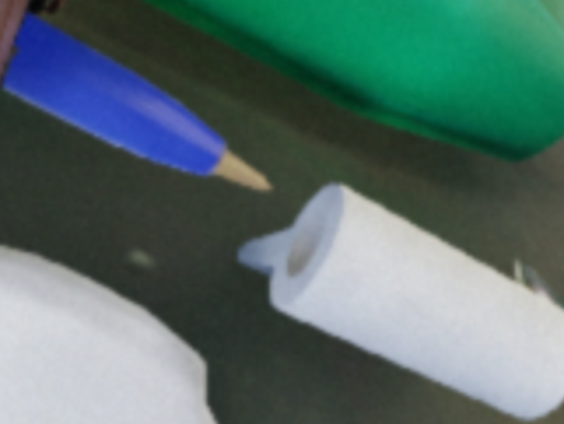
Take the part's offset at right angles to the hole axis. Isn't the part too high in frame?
Yes
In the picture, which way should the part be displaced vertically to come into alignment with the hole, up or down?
Down
